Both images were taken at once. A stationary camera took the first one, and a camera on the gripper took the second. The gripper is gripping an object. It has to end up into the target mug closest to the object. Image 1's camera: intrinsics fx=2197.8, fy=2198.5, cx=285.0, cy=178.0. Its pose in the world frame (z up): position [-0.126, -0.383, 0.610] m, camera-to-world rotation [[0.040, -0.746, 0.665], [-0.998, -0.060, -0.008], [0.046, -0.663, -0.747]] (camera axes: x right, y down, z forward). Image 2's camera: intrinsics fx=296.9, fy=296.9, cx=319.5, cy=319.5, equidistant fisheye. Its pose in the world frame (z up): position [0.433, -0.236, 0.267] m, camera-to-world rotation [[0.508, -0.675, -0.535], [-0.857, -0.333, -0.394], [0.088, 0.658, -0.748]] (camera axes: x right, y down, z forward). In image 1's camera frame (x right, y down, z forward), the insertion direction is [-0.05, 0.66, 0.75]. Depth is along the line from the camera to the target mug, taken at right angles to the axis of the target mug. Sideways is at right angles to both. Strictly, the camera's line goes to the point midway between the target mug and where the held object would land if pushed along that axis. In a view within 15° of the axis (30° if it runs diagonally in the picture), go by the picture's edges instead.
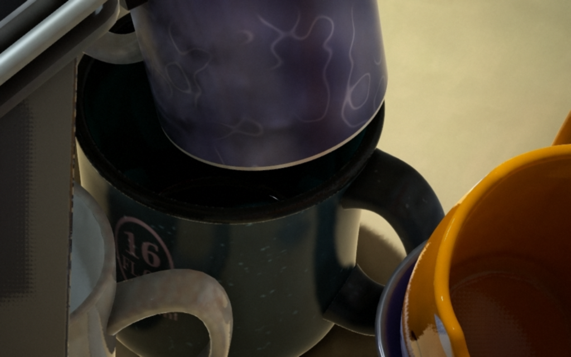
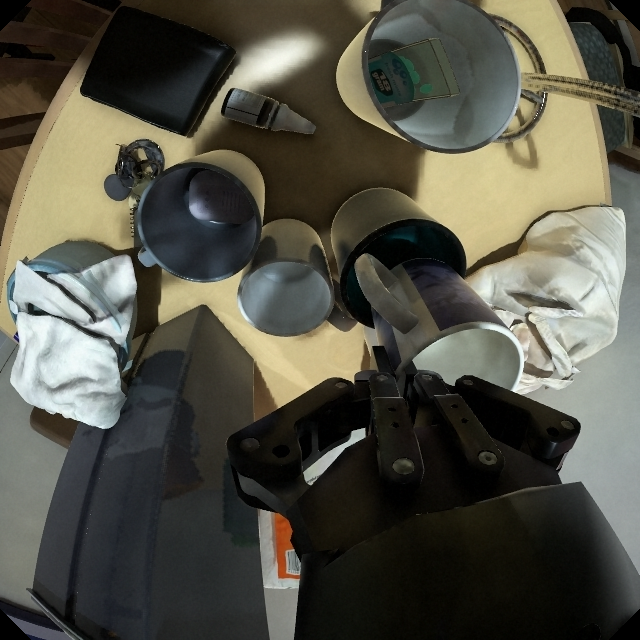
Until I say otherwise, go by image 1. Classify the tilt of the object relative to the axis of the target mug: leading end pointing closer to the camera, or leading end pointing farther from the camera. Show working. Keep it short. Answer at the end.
Leading end at (272, 92)
30 mm back along its center line: (257, 19)
If it were straight, that would be at (276, 25)
The difference has a component of 7.1 px farther from the camera
At about 2.25 px/mm, that's 7.1 / 2.25 = 3.2 mm
Its back end leans asin(3.2 / 30) = 6° that way, so its leading end points closer to the camera
=> closer
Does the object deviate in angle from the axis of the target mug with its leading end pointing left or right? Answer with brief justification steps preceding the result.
Leading end at (272, 92)
30 mm back along its center line: (257, 19)
If it were straight, that would be at (276, 25)
The difference has a component of 19.3 px left
At about 3.22 px/mm, that's 19.3 / 3.22 = 6.0 mm
Its back end leans asin(6.0 / 30) = 12° that way, so its leading end points right
=> right
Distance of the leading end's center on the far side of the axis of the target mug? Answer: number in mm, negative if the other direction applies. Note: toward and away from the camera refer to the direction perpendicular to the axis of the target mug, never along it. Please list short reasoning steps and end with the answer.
Image 1: leading end at (272, 92), target mug at (229, 97)
Image 2: leading end at (419, 304), target mug at (407, 283)
Let g be the gap along the axis, d the offset away from image 1's camera, and s the offset to the right in image 1
s ≈ 13.9 mm
In image 1 it looks 2.1 mm out along the axis: 0.69 g + 0.72 d - 0.01 s = 2.1
In image 2 it looks 18.3 mm out along the axis: 0.64 g - 0.34 d + 0.68 s = 18.3
Solving: g = 10.3 mm, d = -6.7 mm
=> -6.7
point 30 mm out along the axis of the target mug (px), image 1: (231, 31)
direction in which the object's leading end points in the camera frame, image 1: [0.15, 0.73, 0.66]
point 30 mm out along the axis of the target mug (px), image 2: (420, 308)
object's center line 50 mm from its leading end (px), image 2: (438, 340)
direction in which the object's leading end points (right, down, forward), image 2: [0.03, -0.51, 0.86]
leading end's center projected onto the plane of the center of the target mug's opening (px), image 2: (414, 296)
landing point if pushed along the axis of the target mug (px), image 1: (271, 114)
